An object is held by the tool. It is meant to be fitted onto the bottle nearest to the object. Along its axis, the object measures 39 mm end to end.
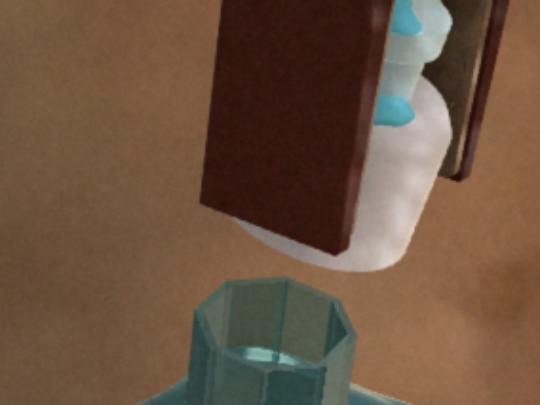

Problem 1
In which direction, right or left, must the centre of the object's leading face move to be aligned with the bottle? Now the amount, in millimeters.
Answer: left, 3.5 mm

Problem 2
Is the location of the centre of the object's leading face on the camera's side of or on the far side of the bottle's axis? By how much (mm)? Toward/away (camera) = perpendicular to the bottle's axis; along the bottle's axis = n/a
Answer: far side, 5.8 mm

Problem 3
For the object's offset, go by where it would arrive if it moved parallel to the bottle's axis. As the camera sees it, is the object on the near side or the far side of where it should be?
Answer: the far side

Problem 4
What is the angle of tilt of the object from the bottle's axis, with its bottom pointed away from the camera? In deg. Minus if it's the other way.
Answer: -5

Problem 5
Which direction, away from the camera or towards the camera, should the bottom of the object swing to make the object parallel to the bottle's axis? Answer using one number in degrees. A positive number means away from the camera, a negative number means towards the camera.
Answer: +5

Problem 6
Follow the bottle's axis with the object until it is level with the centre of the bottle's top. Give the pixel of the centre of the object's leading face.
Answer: (300, 304)

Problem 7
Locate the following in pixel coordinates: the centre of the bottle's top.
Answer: (275, 322)

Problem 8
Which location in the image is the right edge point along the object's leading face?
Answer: (407, 243)

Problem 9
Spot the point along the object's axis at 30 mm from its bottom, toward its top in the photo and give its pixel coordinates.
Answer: (378, 44)

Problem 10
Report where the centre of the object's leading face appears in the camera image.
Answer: (312, 211)

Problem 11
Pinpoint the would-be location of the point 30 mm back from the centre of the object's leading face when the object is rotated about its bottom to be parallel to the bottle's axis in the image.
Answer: (334, 41)

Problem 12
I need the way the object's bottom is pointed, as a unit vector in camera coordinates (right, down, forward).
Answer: [-0.35, 0.77, 0.54]

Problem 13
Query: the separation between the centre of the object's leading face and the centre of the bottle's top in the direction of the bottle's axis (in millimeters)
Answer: 17.6 mm

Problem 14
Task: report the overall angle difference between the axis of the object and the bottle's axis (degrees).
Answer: 13°
